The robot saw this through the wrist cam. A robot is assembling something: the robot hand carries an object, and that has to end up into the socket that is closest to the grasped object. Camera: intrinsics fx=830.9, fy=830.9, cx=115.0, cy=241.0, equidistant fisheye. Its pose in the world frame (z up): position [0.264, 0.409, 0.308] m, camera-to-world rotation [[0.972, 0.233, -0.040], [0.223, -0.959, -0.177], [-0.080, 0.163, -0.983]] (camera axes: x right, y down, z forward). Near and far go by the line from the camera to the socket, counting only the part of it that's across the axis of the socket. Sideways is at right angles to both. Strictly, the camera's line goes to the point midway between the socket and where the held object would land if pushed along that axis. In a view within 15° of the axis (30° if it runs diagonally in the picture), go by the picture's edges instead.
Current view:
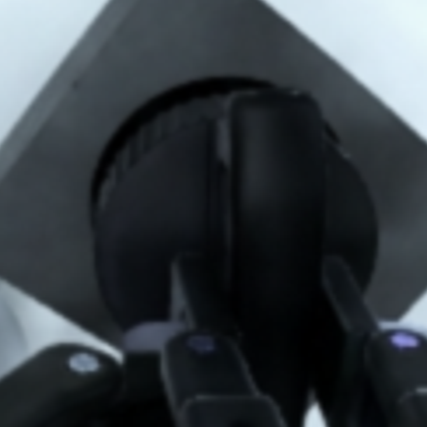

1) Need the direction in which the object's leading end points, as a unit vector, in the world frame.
[-0.14, 0.23, -0.96]

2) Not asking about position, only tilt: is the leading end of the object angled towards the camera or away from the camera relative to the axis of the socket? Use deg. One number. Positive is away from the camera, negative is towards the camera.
2

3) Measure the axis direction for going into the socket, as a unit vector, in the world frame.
[-0.17, 0.25, -0.95]

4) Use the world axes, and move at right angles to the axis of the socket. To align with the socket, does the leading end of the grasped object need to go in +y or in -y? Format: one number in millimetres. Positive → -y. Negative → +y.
0.5

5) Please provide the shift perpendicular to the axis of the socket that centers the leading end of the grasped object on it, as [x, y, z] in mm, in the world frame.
[0.6, -0.5, -0.2]
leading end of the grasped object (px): [227, 219]
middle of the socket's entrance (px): [222, 205]
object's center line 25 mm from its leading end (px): [241, 261]
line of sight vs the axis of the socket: 25°
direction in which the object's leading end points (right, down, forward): [-0.01, -0.41, 0.91]
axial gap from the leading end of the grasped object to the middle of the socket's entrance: 10.5 mm
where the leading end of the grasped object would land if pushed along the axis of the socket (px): [221, 203]
